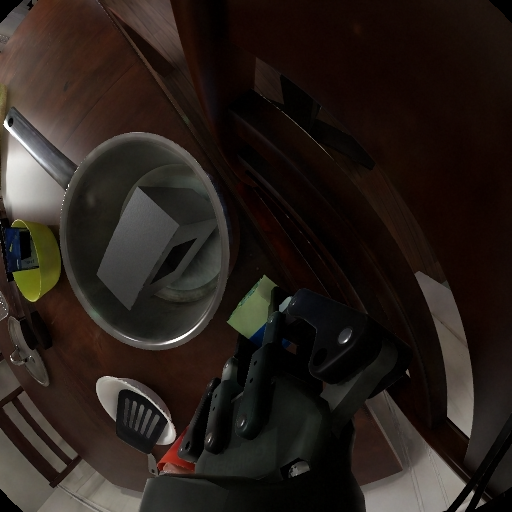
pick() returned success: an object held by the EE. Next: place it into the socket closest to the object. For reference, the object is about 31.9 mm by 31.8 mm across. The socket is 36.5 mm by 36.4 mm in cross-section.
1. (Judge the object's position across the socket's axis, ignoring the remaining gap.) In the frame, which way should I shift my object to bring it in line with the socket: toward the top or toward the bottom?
bottom
